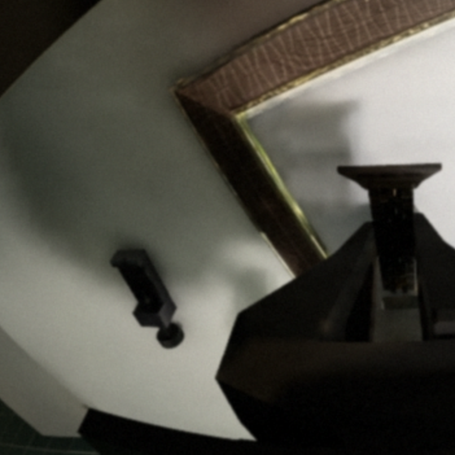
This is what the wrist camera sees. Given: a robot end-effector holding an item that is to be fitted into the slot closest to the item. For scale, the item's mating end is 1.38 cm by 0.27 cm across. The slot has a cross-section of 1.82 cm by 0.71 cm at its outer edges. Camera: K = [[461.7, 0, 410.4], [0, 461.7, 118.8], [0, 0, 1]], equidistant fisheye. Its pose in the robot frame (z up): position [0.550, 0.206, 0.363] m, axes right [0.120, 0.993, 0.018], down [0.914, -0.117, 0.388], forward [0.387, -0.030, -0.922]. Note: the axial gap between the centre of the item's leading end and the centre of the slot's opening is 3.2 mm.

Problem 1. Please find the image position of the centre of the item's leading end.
(399, 292)

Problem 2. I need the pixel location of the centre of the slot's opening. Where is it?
(405, 302)

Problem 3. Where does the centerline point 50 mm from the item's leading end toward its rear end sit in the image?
(389, 179)

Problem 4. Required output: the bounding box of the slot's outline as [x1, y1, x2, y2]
[381, 294, 430, 310]

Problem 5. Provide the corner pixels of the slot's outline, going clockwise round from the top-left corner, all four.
(382, 297), (429, 294), (430, 307), (381, 310)

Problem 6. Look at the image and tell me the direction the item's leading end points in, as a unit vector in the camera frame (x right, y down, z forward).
[0.05, 0.92, 0.39]

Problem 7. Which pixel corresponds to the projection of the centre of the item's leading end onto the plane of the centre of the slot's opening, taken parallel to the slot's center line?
(400, 298)

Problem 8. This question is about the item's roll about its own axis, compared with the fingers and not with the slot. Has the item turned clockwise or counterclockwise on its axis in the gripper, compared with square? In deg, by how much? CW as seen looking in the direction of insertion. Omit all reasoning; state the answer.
Clockwise, 2°

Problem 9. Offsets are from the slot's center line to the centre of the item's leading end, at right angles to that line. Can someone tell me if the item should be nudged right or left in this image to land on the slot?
It should be nudged right.

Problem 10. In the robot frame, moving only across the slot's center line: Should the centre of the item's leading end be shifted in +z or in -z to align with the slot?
+z

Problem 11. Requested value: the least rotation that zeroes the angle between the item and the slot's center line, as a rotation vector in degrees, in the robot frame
[0, 0, 2]

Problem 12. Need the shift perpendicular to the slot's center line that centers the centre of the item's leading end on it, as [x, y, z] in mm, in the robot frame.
[0.1, 2.0, 2.5]

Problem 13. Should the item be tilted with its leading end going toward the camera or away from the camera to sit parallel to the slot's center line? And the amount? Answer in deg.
0°

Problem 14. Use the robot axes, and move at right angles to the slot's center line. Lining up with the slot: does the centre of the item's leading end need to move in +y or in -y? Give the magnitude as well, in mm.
+y, 2 mm

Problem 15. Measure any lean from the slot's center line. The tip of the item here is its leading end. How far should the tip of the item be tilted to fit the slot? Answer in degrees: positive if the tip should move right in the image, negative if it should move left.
+2°

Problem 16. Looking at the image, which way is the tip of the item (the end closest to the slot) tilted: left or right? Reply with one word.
left

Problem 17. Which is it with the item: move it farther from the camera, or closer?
Move it closer to the camera, 3 mm.

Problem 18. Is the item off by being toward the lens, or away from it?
Away from the lens, 3 mm.
